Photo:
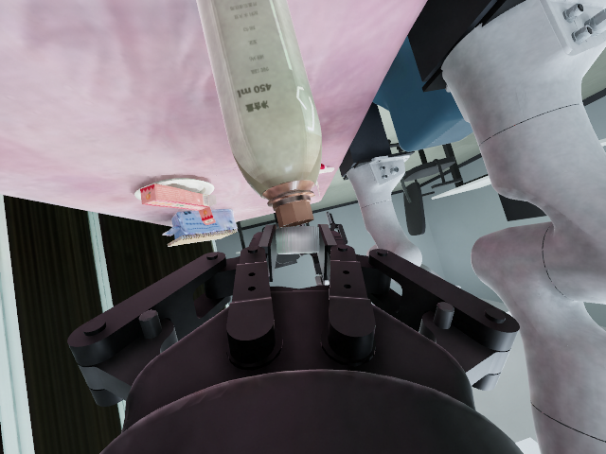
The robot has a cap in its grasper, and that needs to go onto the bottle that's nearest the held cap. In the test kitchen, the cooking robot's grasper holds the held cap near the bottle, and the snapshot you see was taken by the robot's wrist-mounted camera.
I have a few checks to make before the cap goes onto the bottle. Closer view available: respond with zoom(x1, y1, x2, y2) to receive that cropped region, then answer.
zoom(250, 200, 350, 300)
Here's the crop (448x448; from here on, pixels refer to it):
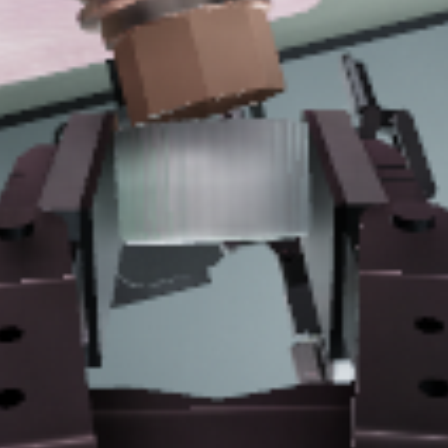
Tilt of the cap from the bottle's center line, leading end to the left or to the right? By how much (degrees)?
right, 12°
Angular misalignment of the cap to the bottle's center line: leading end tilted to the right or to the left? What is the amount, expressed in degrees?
right, 12°
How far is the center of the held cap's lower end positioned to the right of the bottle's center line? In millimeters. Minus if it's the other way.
-0.4
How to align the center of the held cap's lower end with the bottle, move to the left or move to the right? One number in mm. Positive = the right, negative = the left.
0.4
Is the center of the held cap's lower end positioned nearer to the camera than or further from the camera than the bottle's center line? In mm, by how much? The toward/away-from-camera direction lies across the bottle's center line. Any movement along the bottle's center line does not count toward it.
Can't tell exactly from this view: somewhere between 10.0 mm nearer and 13.0 mm further. A closer look or another angle would help.
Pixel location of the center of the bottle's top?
[209, 108]
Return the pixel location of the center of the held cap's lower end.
[212, 129]
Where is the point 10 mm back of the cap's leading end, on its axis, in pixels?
[214, 196]
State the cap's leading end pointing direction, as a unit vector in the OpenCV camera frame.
[-0.04, -0.99, 0.10]
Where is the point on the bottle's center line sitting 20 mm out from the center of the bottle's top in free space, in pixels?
[242, 240]
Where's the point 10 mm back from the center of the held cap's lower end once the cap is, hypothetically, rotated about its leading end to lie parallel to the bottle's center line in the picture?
[228, 194]
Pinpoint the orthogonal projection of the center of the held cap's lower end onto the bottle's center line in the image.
[214, 128]
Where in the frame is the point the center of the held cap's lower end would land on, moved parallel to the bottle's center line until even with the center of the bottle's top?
[207, 109]
